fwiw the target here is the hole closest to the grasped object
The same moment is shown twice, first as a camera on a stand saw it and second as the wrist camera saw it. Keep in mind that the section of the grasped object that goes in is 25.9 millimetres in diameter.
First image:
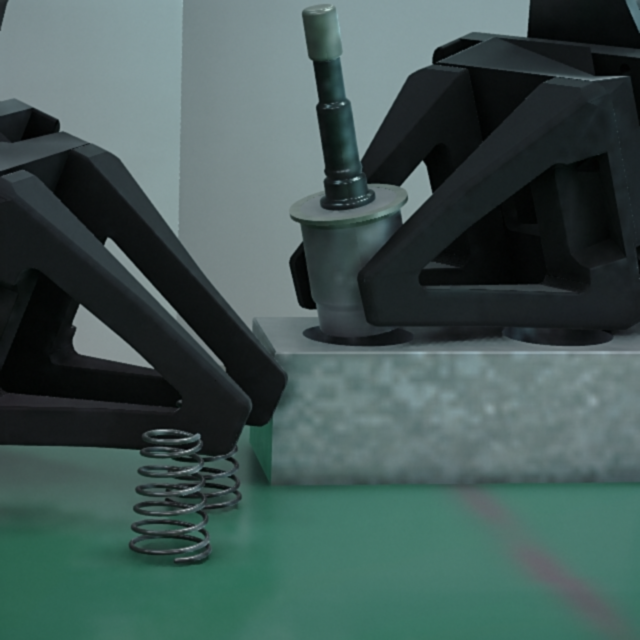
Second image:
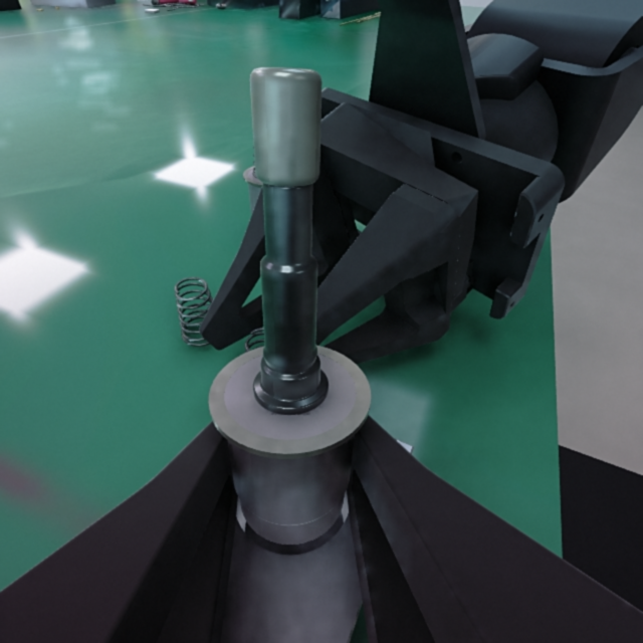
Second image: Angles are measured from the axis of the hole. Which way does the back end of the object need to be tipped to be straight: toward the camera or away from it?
The back end needs to be tipped toward the camera.

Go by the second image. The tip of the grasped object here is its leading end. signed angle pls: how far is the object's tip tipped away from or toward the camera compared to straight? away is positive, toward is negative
-12.6°

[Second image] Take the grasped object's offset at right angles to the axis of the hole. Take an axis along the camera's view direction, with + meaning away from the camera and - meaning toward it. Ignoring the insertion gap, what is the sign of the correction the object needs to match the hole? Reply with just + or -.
+

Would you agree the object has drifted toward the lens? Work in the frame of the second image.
Yes
